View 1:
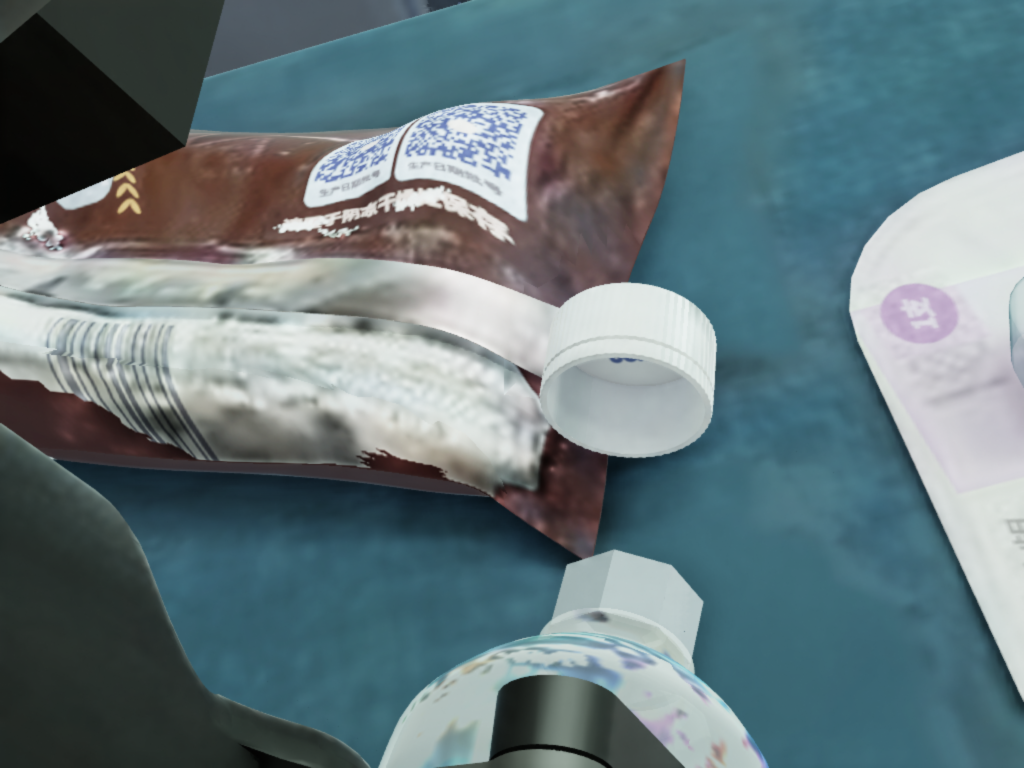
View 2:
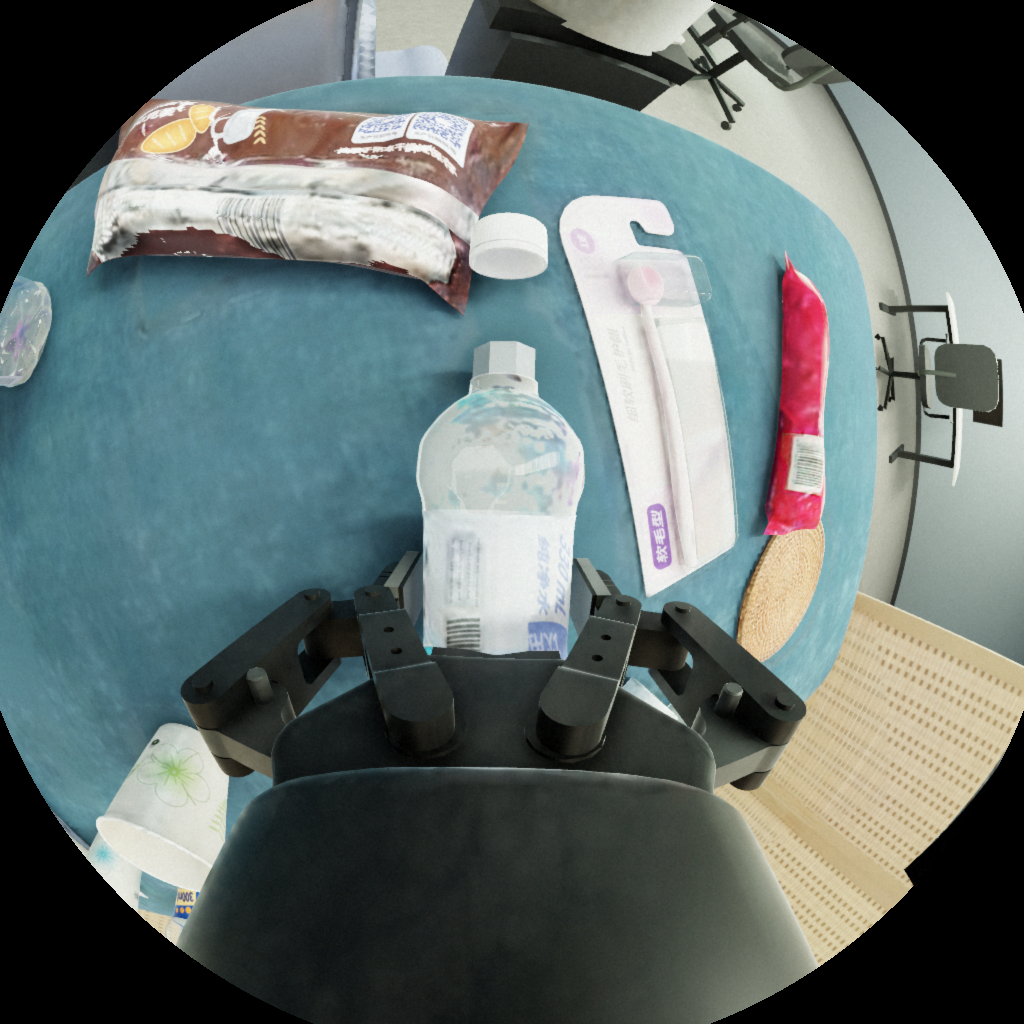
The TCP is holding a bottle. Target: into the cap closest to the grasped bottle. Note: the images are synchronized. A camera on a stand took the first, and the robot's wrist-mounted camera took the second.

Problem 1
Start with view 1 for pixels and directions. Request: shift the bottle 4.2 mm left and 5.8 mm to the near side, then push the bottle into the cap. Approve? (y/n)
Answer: No. Tilt the bottle's back end 6.2° right and 7.9° to the far side, pivoting on its leading end. Then make that move, and slide it straight in.

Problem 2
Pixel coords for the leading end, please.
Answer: (629, 600)

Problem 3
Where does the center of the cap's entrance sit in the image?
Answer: (625, 407)

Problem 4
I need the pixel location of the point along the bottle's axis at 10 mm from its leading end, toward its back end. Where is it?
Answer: (618, 647)

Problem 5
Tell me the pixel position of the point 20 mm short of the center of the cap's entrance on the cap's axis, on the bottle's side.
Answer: (615, 501)

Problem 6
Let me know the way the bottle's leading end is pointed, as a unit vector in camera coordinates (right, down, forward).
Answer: [0.22, -0.68, 0.70]

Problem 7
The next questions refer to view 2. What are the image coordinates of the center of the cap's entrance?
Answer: (508, 264)

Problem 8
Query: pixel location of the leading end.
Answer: (505, 353)

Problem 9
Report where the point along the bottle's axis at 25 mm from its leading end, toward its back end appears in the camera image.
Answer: (502, 414)

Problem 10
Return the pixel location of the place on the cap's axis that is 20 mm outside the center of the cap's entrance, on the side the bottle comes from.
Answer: (506, 310)

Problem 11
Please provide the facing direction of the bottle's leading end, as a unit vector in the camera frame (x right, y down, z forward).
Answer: [0.03, -1.00, -0.02]

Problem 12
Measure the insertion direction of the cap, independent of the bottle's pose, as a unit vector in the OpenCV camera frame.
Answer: [0.03, -0.98, -0.20]

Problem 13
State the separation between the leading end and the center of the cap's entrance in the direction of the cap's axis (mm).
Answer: 35.6

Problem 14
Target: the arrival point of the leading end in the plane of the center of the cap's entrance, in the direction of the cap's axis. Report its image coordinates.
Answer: (508, 272)

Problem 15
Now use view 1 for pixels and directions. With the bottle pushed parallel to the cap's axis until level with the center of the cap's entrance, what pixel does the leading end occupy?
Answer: (647, 429)
